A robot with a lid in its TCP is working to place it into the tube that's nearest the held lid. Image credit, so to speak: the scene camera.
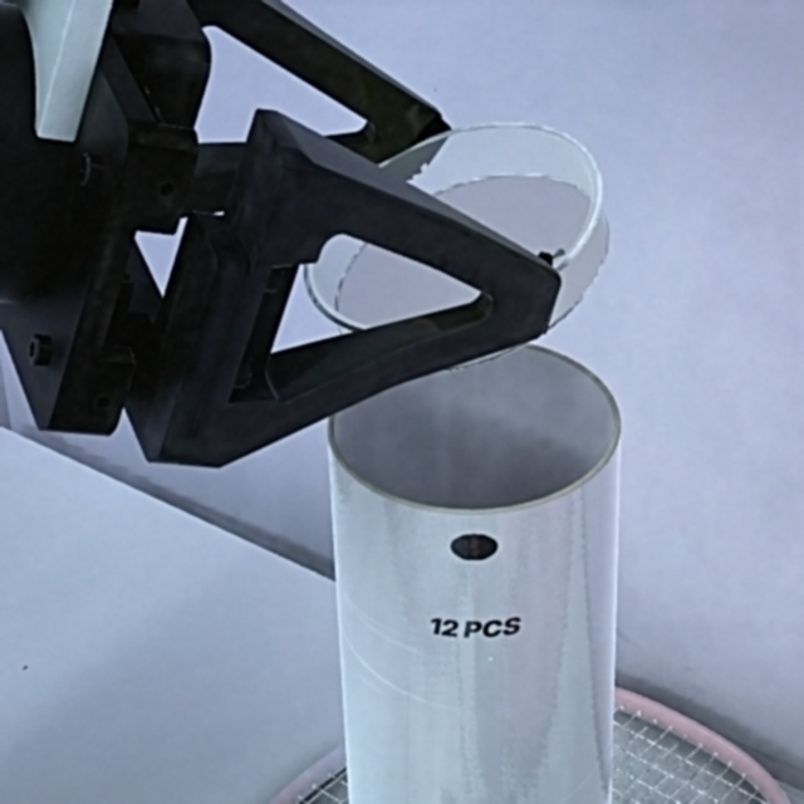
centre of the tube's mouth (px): [473, 421]
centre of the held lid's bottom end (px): [470, 270]
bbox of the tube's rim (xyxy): [333, 341, 614, 508]
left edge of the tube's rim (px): [333, 423]
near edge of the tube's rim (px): [475, 508]
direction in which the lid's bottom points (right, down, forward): [0.34, 0.70, 0.63]
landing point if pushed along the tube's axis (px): [473, 423]

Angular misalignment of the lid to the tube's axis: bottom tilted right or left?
right

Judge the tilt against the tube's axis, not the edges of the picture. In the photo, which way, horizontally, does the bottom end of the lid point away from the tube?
Right

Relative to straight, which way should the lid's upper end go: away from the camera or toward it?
Its upper end should go away from the camera.
